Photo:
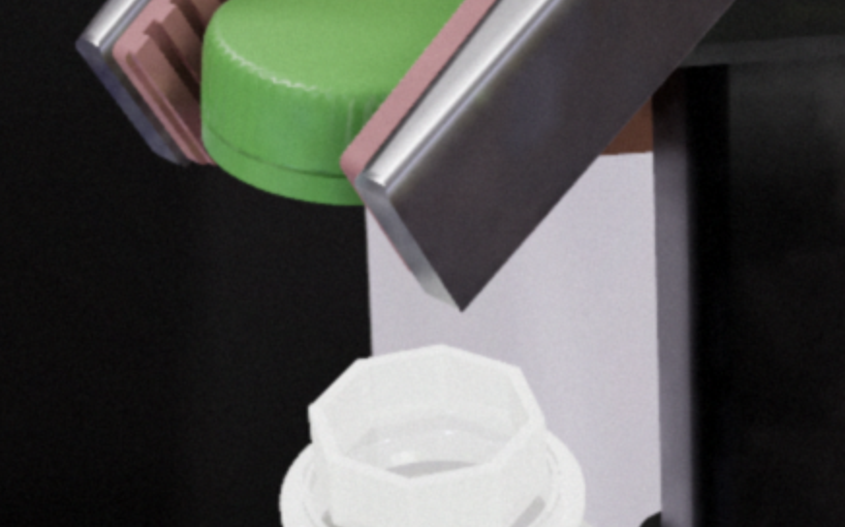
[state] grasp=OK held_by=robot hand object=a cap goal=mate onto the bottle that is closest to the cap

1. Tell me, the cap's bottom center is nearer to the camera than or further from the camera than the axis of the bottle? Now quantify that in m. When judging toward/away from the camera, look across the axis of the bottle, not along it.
Further, 0.0073 m
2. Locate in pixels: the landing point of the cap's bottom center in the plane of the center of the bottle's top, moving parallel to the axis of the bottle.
(371, 375)
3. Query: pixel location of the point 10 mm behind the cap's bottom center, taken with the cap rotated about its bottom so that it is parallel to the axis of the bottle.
(341, 44)
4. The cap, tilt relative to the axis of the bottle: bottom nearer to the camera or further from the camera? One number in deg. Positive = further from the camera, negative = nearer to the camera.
-3
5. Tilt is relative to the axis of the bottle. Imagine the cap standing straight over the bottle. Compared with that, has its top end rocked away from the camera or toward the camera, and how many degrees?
Away from the camera, 3 degrees.
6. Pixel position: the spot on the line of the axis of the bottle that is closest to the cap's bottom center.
(405, 168)
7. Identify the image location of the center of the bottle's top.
(425, 413)
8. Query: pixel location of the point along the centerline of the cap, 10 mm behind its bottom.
(353, 41)
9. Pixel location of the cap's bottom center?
(350, 133)
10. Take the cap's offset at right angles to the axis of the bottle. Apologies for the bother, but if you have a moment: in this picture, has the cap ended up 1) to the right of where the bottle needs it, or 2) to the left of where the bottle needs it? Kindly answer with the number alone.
2
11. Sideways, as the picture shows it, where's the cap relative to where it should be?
Too far left
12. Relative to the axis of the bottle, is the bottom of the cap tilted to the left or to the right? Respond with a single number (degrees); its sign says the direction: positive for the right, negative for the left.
-6
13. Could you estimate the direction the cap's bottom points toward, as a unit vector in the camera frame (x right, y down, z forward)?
[-0.01, 0.90, 0.44]
